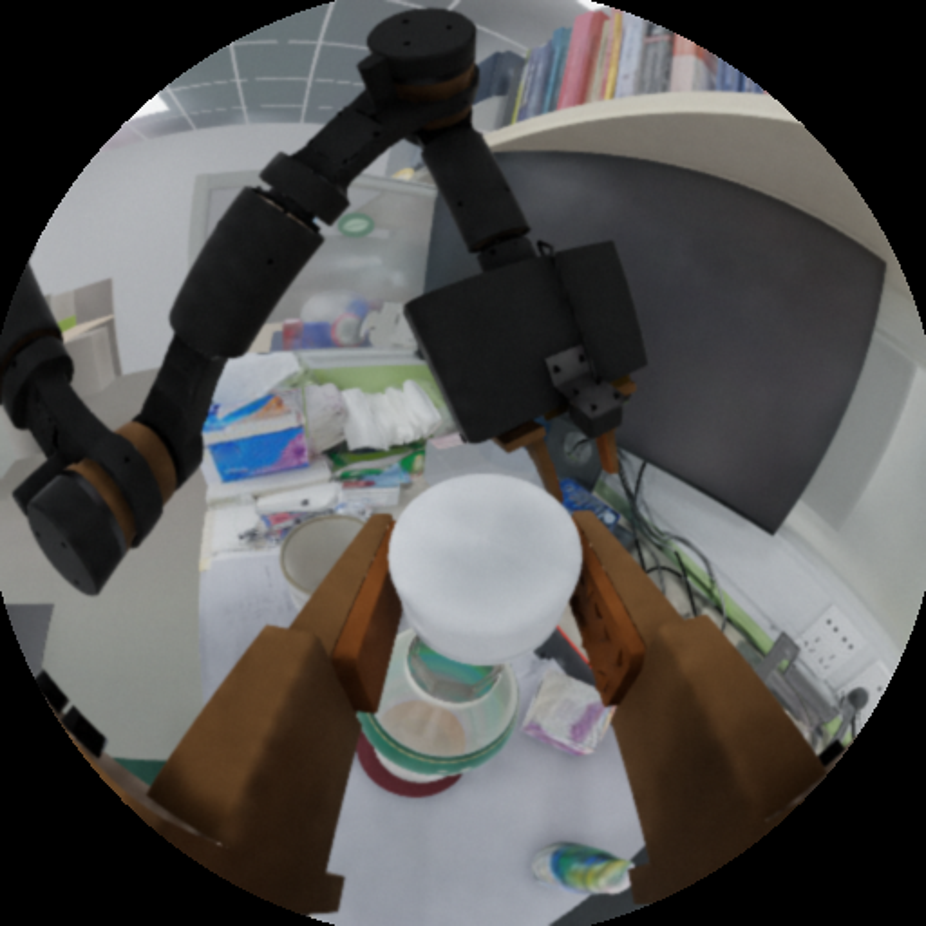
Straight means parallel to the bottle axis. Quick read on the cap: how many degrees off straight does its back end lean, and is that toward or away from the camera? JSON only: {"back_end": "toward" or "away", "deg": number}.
{"back_end": "toward", "deg": 14}
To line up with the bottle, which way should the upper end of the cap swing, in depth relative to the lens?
Away from the lens
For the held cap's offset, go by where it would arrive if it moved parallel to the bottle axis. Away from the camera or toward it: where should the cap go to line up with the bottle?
Away from it
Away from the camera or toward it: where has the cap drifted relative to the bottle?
Toward it
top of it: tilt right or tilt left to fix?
right
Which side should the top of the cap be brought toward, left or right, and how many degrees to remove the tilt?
Right, 8°
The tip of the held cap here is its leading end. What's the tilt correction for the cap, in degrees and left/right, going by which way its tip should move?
8° left
